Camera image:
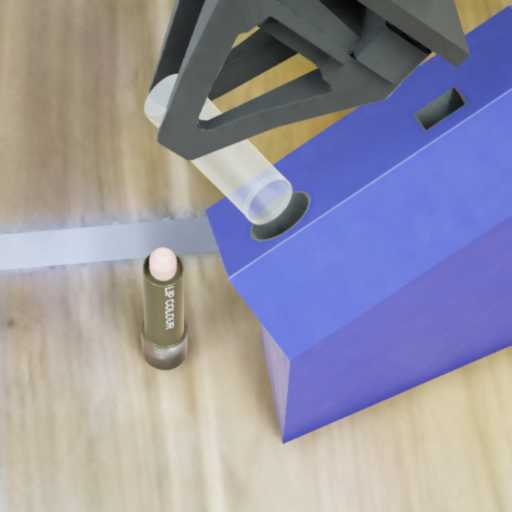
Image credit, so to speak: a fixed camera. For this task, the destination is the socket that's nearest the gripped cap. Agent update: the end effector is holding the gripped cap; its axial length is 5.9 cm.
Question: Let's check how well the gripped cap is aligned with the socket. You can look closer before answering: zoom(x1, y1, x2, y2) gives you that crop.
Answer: zoom(90, 30, 380, 320)
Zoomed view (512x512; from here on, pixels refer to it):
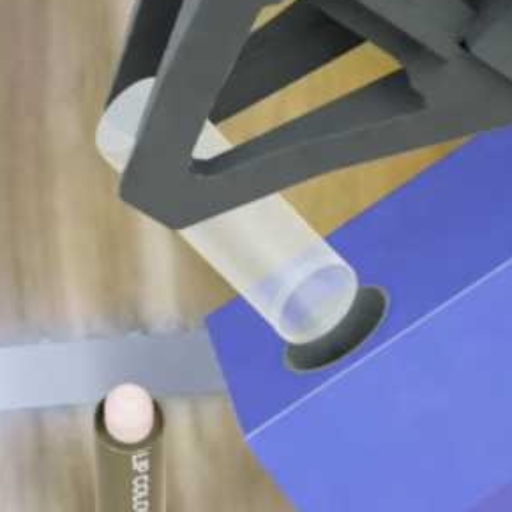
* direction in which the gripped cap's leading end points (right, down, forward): [0.59, 0.58, 0.56]
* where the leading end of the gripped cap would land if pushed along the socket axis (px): [343, 338]
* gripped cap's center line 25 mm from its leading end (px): [241, 225]
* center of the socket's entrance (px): [335, 328]
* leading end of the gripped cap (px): [318, 303]
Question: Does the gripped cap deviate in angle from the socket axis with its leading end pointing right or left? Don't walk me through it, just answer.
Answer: right
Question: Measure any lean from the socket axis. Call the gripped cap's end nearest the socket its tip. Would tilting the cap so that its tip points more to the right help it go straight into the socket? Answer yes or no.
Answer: no
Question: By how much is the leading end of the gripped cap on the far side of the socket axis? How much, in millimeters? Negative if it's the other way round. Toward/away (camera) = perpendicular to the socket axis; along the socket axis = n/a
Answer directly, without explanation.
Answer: -5.7
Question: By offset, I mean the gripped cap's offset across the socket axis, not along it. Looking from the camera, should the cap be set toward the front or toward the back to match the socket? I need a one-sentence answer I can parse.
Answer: It should be set toward the back.
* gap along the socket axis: 9.3 mm
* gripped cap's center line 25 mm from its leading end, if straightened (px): [248, 208]
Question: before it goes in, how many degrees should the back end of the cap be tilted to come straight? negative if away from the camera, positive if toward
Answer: -9°
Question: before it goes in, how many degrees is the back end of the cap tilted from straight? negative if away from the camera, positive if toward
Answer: +9°
